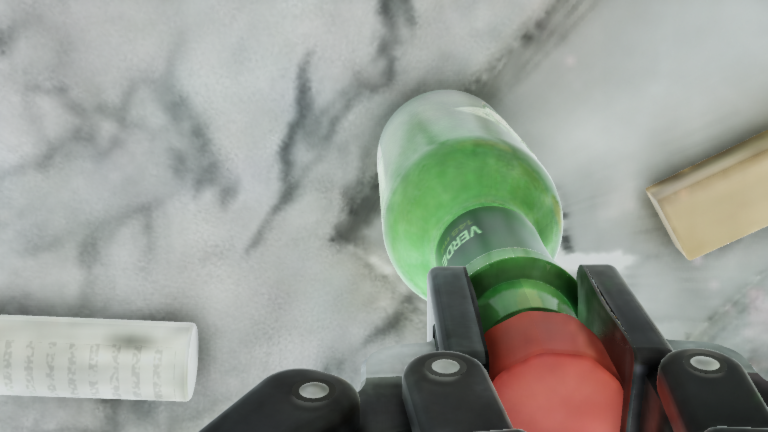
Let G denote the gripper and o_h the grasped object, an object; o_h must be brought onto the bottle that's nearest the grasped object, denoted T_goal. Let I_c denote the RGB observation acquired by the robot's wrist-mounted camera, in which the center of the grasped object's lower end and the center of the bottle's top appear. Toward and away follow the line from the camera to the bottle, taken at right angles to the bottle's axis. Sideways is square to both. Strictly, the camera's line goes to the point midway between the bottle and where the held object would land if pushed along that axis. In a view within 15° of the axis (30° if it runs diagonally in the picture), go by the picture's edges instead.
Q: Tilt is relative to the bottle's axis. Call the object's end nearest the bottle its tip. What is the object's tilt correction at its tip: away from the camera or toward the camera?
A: The tip needs 3° away from the camera.
